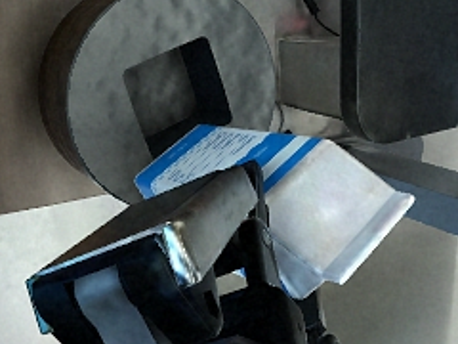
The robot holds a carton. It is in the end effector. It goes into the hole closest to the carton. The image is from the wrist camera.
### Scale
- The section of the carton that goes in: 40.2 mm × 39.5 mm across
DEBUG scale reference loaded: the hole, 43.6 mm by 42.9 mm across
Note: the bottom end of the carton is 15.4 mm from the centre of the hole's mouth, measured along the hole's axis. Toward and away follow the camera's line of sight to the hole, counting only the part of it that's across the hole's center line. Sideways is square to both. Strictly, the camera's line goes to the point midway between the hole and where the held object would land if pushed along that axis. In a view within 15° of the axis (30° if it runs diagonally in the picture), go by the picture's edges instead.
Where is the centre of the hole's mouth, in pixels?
[180, 98]
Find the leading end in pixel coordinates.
[188, 185]
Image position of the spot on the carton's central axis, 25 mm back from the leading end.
[222, 195]
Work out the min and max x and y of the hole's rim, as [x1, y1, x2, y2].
[120, 33, 234, 163]
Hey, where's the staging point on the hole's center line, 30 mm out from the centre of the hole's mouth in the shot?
[215, 107]
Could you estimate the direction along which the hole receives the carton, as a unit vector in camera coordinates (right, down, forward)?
[-0.55, -0.15, 0.82]
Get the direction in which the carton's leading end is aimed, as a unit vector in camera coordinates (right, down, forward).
[-0.60, -0.05, 0.80]
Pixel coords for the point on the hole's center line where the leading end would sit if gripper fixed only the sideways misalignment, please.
[197, 102]
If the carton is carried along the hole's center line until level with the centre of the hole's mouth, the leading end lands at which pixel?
[172, 177]
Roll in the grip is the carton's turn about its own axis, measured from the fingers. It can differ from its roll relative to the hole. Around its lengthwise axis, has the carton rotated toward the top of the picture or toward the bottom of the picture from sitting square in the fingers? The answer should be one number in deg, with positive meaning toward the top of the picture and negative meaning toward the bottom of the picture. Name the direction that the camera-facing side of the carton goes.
+2
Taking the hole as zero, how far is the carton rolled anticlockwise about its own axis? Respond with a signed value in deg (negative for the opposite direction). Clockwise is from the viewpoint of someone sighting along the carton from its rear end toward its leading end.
+10
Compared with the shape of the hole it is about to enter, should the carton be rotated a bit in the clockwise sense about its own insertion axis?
Yes
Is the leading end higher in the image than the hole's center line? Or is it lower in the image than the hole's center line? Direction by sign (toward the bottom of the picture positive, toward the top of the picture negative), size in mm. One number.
+33.2
